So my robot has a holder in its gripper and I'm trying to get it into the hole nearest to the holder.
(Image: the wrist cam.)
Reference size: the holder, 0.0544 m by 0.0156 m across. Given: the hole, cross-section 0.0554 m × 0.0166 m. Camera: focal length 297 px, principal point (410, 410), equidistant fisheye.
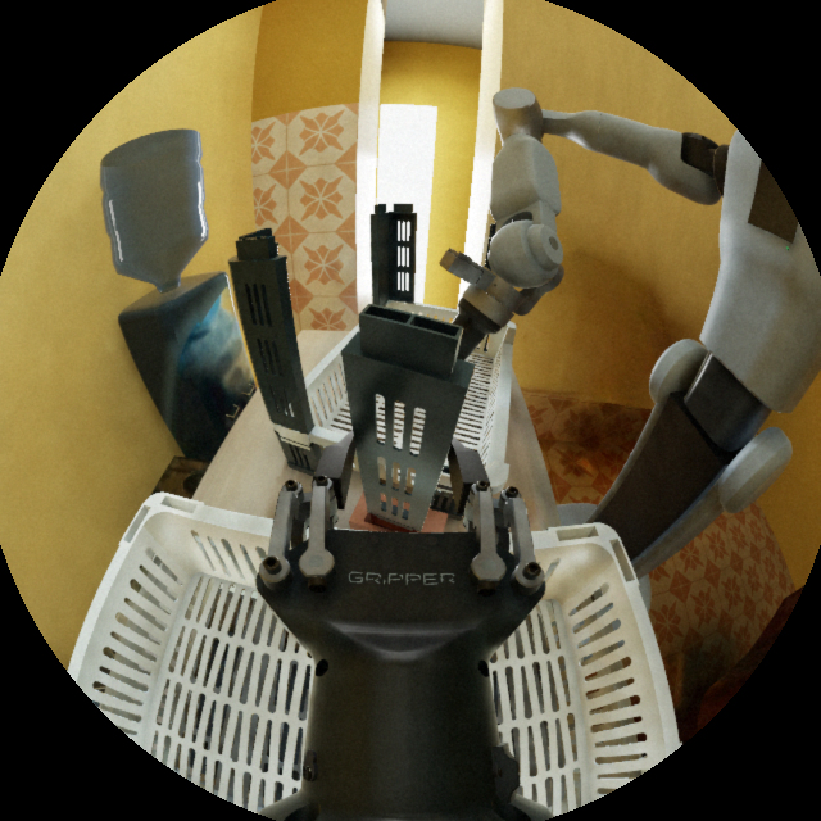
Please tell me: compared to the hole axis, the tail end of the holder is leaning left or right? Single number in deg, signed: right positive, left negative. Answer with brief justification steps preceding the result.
Bottom at (396, 520)
50 mm back along its center line: (397, 503)
If it were straight, that would be at (397, 494)
The difference has a component of 0.5 px right
At about 1.15 px/mm, that's 0.5 / 1.15 = 0.4 mm
Its tail end leans asin(0.4 / 50) = 0° that way
Answer: 0
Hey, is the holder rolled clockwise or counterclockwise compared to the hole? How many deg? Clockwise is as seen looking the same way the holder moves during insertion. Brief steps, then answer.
Across its bottom, its midline runs from (378, 513) to (414, 527)
Matched to the hole, that would run from (378, 514) to (414, 526)
So it's rolled about 2° clockwise
Answer: Clockwise, 2°
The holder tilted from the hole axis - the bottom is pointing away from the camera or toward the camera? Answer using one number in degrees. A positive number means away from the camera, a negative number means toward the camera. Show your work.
If it were straight, the holder would be seen about 27° from end-on
It's seen about 18° from end-on
Its tail end leans 27 - 18 = 9° toward the camera, so its bottom points away from the camera
Answer: 9
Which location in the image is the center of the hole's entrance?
(391, 523)
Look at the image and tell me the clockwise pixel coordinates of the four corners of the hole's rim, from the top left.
(369, 508), (419, 523), (415, 537), (363, 521)
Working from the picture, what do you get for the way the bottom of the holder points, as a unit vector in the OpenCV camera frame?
[-0.06, 0.63, 0.78]
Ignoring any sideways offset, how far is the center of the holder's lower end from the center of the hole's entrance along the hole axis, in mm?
Hard to tell from this far: about 0 to 18 mm. A closer look would help.
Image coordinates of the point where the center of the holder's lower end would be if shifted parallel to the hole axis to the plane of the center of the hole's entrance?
(396, 523)
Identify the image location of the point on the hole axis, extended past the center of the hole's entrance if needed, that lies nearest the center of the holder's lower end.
(391, 520)
